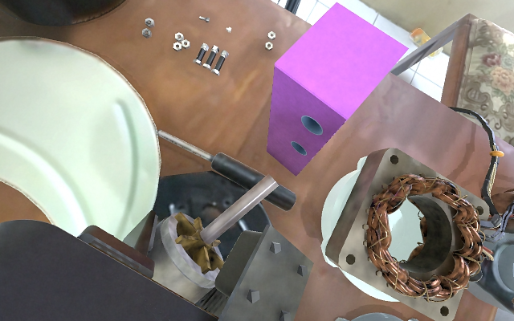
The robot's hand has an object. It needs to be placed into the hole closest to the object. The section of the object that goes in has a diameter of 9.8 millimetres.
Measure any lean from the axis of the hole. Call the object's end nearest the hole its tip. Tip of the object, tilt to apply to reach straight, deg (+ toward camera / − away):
-8°
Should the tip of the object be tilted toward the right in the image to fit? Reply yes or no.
no
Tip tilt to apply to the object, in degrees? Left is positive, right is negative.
+8°
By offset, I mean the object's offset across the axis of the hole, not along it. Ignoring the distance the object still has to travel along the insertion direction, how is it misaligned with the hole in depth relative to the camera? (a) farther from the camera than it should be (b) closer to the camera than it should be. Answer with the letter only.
a
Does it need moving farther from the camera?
No.
